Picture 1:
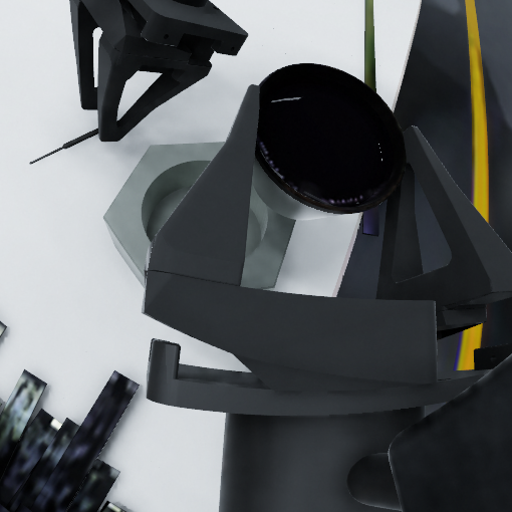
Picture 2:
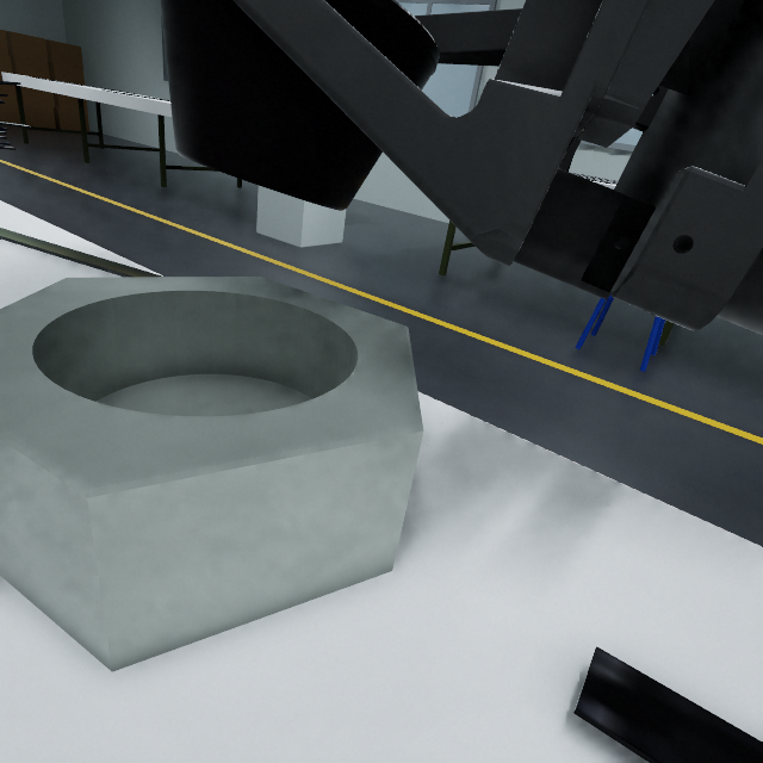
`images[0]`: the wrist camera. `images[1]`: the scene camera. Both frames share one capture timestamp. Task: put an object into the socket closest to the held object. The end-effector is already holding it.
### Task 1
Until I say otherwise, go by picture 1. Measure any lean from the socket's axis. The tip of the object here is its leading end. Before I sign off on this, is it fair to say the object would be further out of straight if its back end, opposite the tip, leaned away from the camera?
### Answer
No
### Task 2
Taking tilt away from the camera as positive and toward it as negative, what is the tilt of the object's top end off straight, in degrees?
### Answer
-7°
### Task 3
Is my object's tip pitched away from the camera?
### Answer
Yes.
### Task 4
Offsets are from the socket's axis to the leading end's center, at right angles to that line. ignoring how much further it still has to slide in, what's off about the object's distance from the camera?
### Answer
it's too far
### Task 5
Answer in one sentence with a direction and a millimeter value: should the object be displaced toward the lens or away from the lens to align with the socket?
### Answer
It should be displaced 13 mm toward the lens.
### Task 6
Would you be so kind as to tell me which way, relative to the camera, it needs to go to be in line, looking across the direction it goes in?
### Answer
Toward the camera
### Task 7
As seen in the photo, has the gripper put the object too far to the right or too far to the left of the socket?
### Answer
It has put it too far to the right.
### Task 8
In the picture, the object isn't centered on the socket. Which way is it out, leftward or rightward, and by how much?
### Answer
Rightward, 39 mm
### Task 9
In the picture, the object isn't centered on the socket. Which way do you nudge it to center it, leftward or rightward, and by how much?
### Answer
Leftward, 39 mm
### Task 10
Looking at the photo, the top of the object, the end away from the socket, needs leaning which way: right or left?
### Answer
left
